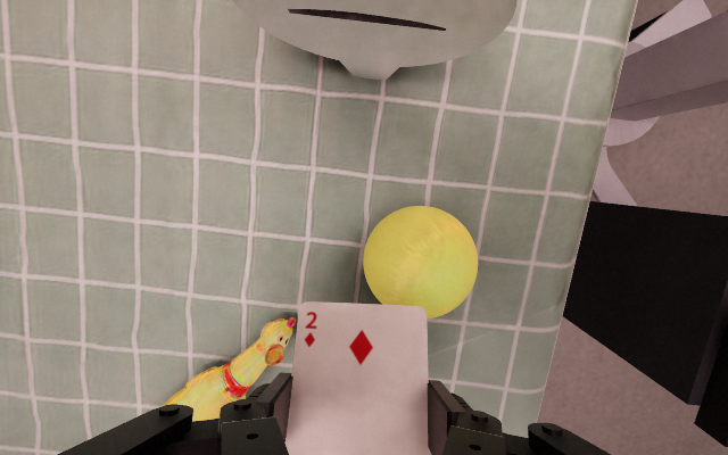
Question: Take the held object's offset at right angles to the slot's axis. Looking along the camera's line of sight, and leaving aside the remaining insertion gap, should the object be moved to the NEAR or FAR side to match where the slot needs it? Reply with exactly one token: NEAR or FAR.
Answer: NEAR
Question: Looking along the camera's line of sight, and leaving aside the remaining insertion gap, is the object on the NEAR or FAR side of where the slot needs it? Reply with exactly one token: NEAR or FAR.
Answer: FAR
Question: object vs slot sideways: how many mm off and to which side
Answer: 11.0 mm, right
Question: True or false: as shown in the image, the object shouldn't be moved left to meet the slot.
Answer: False
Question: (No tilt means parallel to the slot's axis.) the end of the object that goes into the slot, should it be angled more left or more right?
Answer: right
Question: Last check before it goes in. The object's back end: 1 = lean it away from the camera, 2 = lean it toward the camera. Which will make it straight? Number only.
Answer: 1
